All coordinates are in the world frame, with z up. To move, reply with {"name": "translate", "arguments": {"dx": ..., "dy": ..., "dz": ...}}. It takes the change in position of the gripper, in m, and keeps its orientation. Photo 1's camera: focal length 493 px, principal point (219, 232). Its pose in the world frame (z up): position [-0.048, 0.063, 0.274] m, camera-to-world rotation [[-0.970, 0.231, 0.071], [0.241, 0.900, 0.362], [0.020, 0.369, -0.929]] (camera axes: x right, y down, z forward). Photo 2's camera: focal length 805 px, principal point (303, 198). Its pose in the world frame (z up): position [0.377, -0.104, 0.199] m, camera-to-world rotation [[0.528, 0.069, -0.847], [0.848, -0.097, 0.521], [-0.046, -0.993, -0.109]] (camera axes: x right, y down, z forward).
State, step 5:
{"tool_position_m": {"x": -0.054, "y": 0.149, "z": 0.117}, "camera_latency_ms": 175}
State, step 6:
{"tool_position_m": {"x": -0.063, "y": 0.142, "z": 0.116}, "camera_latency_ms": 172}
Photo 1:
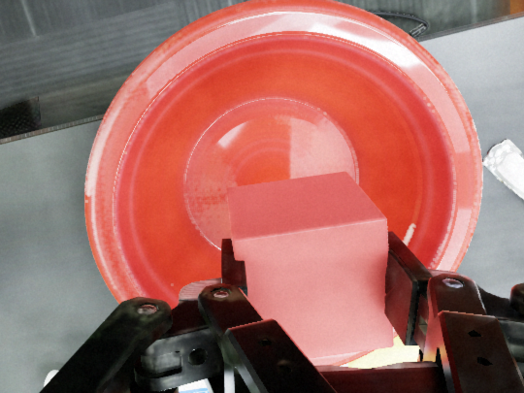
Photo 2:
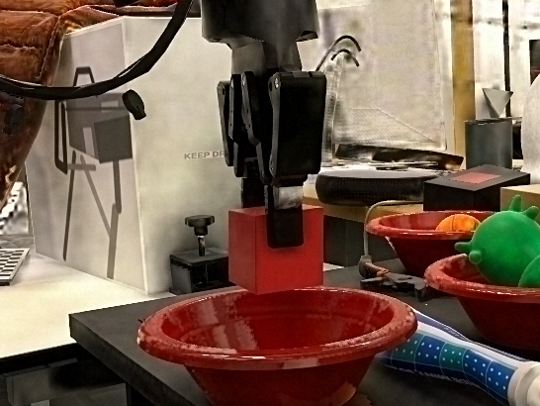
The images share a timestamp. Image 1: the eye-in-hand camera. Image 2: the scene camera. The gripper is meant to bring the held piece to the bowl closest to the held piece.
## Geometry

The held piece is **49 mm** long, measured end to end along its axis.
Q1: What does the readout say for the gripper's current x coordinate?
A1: -0.063
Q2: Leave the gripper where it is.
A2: {"name": "translate", "arguments": {"dx": 0.000, "dy": 0.000, "dz": 0.000}}
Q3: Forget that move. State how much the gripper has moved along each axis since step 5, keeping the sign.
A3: {"x": -0.009, "y": -0.007, "z": -0.001}
